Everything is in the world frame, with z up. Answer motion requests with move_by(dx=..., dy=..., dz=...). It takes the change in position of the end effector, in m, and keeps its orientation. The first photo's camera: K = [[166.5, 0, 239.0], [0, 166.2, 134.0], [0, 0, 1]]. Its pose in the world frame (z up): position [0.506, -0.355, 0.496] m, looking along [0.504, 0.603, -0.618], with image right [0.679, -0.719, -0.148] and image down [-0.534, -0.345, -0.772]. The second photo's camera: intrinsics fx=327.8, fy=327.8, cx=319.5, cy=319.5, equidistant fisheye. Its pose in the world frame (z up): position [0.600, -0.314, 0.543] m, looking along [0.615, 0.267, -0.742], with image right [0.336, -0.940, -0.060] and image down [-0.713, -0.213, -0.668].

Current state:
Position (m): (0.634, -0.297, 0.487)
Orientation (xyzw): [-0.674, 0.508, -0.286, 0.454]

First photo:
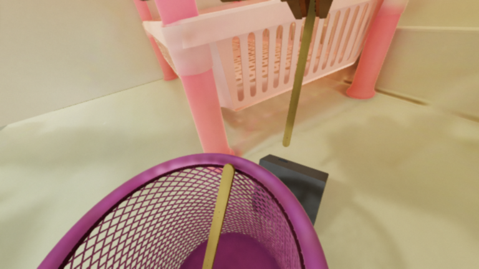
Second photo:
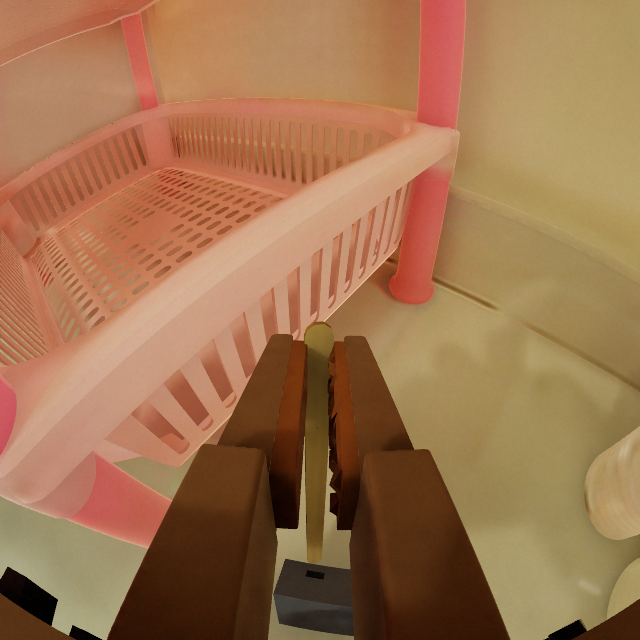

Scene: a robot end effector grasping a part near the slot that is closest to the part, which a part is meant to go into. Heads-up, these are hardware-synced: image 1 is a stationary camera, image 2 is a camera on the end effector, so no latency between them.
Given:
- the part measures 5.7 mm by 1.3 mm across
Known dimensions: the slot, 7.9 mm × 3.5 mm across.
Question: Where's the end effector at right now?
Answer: (0.634, -0.297, 0.487)
